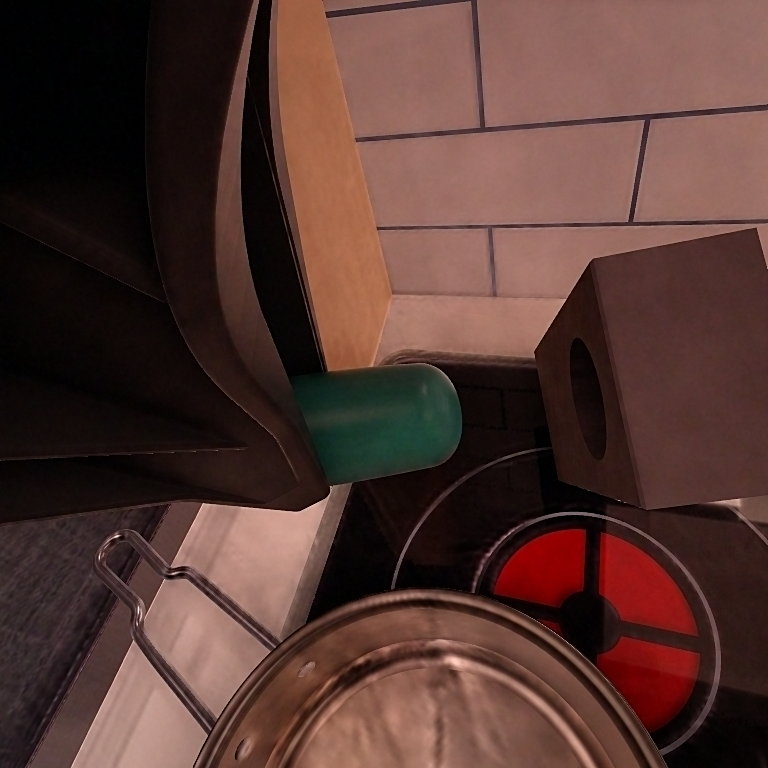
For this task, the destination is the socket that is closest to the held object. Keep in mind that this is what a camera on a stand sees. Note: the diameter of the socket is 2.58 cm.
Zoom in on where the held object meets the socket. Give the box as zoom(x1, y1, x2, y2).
zoom(220, 180, 640, 600)
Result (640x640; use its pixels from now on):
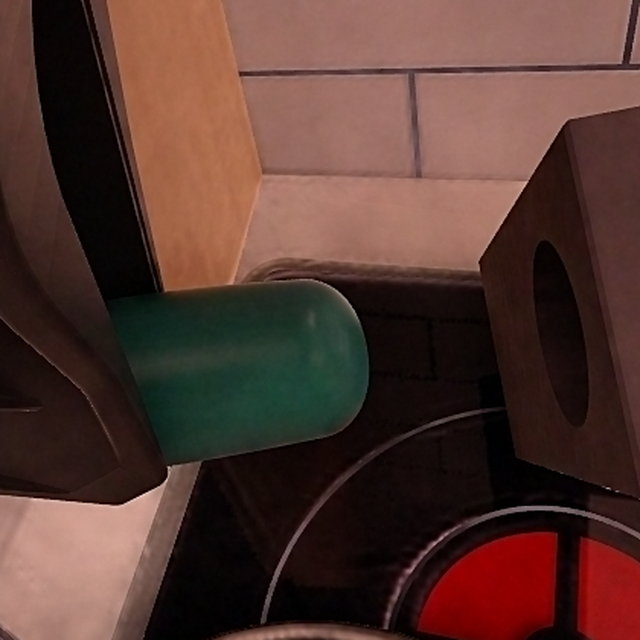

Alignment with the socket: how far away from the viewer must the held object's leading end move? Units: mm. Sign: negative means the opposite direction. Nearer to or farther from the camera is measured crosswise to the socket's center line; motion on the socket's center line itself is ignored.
0

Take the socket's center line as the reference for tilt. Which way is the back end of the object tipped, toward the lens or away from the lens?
Away from the lens

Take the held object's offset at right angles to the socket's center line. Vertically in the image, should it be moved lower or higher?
Lower

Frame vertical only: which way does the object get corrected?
Toward the bottom
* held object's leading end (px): (366, 349)
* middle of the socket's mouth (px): (558, 333)
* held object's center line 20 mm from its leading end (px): (230, 370)
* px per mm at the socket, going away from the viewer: 1.7
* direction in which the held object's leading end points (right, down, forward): [0.97, -0.16, -0.20]
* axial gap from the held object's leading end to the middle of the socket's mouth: 26 mm
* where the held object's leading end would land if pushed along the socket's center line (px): (556, 319)
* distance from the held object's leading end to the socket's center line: 2 mm
